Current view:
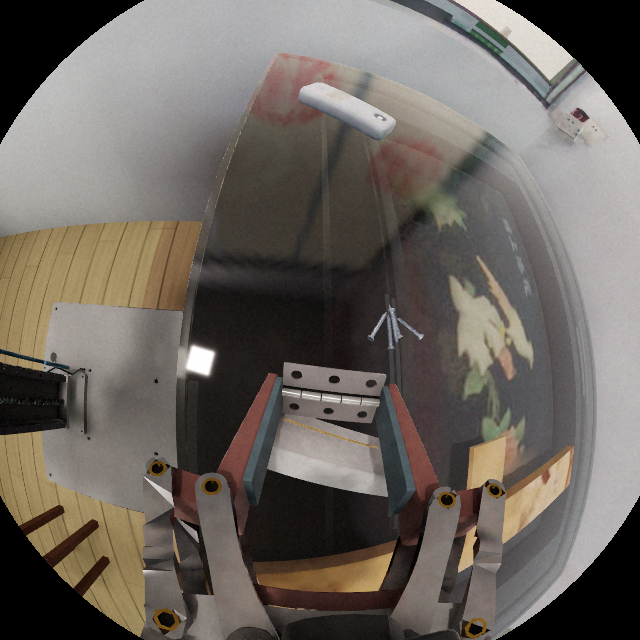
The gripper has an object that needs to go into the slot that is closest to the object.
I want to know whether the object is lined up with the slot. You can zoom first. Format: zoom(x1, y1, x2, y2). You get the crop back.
zoom(220, 300, 430, 510)
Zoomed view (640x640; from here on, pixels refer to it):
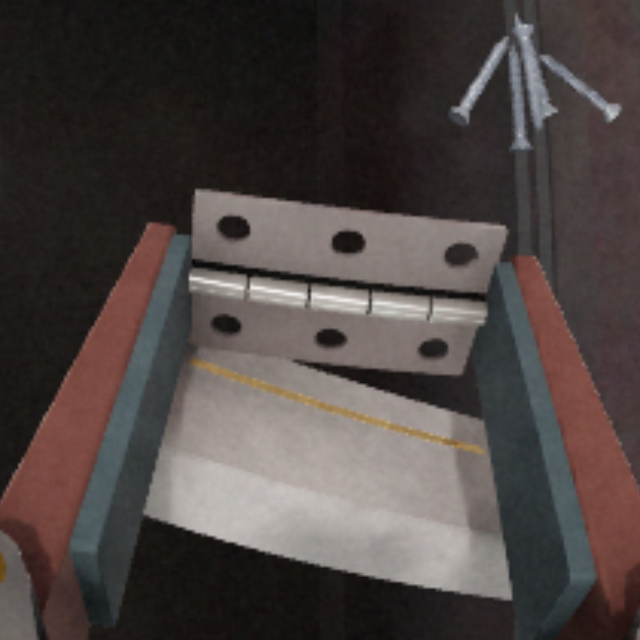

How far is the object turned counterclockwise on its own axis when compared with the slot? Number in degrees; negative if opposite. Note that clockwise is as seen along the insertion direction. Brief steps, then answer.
Across its leading end, its midline runs from (188, 342) to (461, 374)
Matched to the slot, that would run from (187, 347) to (460, 369)
So it's rolled about 3° clockwise
Answer: -3

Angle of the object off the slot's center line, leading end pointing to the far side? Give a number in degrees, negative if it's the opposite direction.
16

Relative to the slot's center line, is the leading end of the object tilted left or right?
right

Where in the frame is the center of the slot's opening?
(345, 412)

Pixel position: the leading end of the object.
(326, 361)

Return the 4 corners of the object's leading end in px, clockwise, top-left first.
(189, 340), (461, 371), (461, 376), (188, 345)

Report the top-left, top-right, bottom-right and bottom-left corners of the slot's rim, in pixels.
(217, 366), (459, 442), (461, 448), (217, 373)

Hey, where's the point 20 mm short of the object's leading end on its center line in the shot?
(342, 276)

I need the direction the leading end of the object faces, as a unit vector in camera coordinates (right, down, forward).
[-0.11, 0.91, 0.39]

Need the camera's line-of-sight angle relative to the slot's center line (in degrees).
56

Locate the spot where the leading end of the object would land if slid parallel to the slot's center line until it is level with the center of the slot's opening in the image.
(305, 396)

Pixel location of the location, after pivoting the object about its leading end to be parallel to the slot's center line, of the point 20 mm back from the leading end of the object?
(377, 272)

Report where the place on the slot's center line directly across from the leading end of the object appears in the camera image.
(366, 378)
